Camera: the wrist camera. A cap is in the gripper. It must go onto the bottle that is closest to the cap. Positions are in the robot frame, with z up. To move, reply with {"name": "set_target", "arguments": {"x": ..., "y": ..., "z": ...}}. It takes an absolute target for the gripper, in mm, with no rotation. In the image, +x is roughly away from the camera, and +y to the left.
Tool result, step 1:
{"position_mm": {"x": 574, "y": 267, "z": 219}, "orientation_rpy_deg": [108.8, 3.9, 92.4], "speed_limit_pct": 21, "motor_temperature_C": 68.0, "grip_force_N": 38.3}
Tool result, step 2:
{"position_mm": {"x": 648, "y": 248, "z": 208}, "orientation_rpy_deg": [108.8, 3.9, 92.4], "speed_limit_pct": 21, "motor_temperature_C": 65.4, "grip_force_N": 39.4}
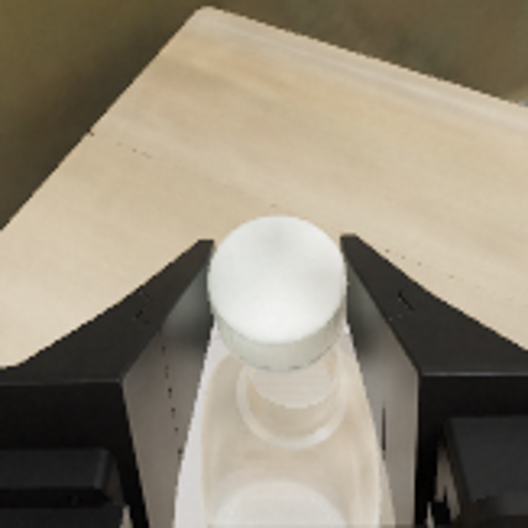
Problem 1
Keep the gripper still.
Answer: {"name": "set_target", "arguments": {"x": 648, "y": 248, "z": 208}}

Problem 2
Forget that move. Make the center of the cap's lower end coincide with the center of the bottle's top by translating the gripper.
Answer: {"name": "set_target", "arguments": {"x": 642, "y": 244, "z": 195}}
